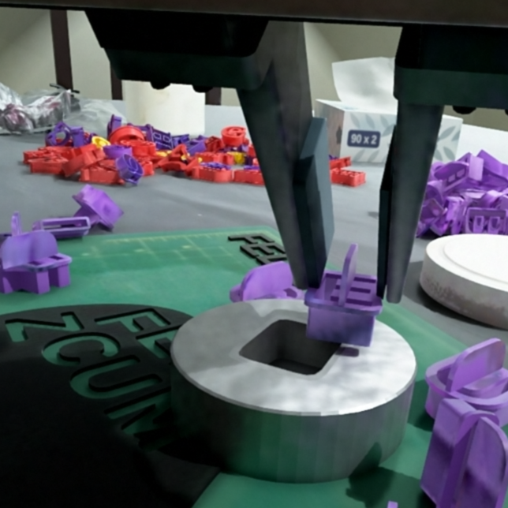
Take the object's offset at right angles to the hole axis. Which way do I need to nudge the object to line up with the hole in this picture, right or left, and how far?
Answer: Left, 13 mm
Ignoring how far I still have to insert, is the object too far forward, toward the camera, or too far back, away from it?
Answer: It's too far back.
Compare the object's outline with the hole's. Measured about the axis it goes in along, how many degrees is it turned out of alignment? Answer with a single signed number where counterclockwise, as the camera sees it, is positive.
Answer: +11 degrees
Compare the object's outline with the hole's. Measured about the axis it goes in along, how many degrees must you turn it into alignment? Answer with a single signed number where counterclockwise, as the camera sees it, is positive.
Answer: -11 degrees
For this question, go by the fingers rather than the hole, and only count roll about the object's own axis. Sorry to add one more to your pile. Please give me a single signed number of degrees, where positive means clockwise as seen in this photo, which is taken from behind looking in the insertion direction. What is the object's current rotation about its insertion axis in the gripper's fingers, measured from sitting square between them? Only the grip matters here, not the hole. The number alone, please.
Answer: -3
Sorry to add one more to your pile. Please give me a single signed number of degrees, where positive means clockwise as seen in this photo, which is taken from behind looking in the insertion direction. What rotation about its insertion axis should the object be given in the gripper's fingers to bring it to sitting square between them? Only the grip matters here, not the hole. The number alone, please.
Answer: 3
